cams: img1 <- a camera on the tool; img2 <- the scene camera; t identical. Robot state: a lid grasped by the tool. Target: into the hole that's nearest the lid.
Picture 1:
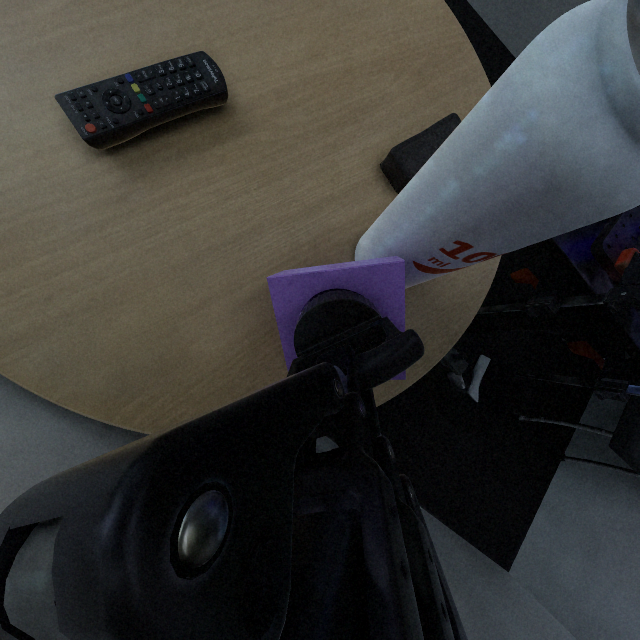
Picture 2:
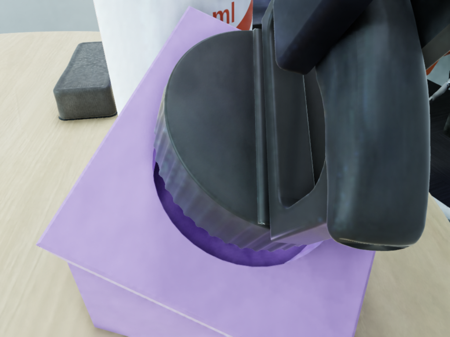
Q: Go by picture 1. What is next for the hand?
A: Tilt the lid's back end 9° left and 2° to the near side, pivoting on its leading end. Move the lid 1.0 mm left and 2.3 mm to the far side. Then push it straight in.
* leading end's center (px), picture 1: [339, 330]
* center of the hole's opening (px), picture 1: [338, 329]
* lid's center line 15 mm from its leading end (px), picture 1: [340, 340]
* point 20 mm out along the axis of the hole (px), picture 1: [335, 340]
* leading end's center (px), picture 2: [255, 151]
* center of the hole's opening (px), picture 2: [253, 164]
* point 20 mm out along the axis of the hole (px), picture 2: [269, 140]
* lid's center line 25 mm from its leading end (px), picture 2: [288, 110]
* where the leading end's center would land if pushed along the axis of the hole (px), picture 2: [251, 158]
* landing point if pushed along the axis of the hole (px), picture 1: [340, 327]
